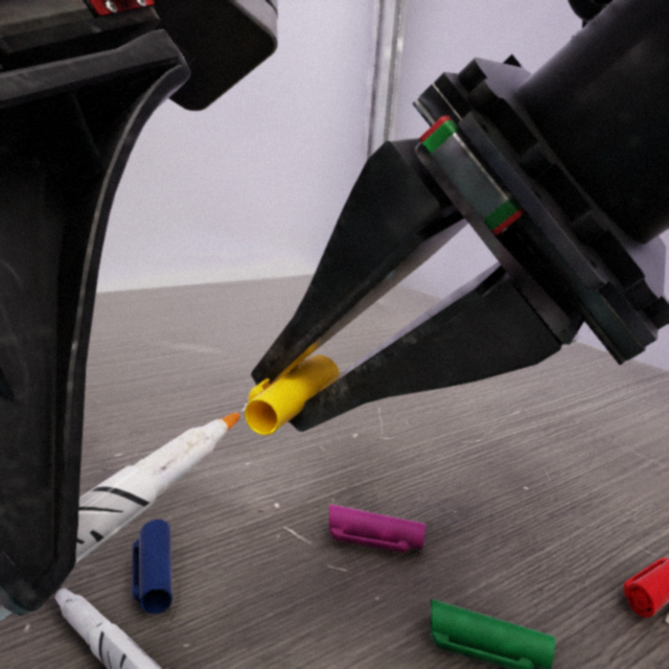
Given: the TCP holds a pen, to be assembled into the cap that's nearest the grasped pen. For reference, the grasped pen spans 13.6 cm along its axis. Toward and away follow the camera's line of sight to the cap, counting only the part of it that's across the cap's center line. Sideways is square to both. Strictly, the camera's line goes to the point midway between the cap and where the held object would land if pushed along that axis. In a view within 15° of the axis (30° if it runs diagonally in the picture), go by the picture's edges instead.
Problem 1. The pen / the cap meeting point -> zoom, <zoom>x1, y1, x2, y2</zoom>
<zoom>120, 320, 290, 490</zoom>
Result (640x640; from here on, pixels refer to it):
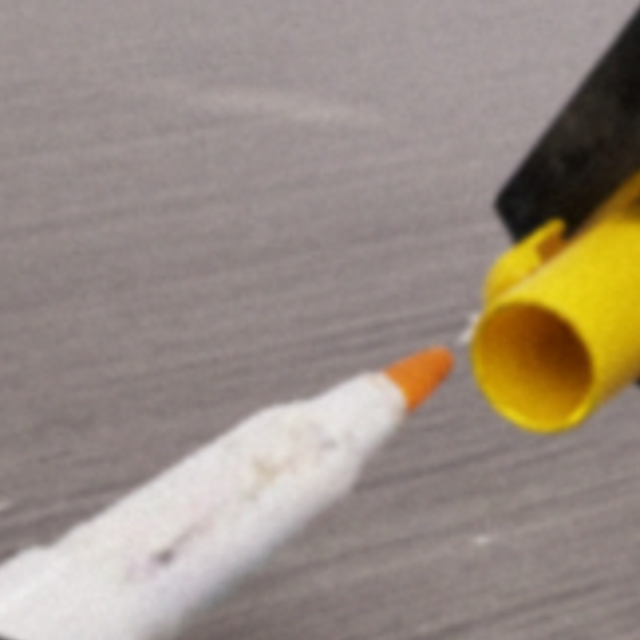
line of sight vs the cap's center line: 36°
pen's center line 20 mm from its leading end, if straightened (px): (282, 471)
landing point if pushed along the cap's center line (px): (507, 313)
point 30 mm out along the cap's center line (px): (299, 541)
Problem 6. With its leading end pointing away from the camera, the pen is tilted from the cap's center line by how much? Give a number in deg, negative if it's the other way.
-8
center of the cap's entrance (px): (533, 365)
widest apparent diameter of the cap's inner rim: 126 px
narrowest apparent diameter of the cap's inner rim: 102 px
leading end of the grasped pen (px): (447, 356)
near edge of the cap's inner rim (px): (575, 335)
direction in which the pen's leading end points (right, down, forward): [0.48, -0.33, 0.81]
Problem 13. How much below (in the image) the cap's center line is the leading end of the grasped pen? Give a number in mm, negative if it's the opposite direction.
-4
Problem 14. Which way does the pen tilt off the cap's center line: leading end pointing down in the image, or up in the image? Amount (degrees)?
0°
